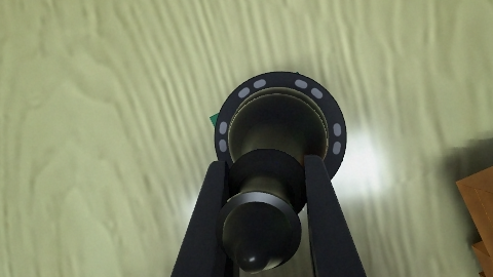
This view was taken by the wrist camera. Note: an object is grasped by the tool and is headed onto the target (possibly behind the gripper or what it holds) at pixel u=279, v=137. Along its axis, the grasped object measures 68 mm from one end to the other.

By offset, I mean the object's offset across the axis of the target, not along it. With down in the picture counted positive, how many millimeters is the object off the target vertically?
-0.9 mm
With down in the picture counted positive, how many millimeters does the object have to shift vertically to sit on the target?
0.9 mm
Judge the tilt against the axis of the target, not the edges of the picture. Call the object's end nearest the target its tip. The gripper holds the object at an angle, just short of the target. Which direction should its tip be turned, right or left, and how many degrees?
Left, 2 degrees
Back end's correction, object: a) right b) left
a
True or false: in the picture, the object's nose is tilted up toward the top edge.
True
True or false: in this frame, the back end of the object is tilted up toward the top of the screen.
False
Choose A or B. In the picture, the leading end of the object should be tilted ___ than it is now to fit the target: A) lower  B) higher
A
